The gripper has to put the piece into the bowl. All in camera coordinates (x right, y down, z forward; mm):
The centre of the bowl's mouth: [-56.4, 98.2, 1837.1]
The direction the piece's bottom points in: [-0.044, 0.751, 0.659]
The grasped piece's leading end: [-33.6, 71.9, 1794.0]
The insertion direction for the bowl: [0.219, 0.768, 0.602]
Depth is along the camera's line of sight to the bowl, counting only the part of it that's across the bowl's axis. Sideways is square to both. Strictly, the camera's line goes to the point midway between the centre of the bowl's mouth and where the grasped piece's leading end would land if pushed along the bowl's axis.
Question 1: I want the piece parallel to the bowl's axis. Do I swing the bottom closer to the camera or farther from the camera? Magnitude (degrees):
7° closer

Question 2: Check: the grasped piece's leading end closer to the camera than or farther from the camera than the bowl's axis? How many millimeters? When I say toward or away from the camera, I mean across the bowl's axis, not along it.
24 mm closer

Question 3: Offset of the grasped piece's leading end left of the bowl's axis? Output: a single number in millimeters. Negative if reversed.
-28

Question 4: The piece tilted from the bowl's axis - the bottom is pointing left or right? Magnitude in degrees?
14° left
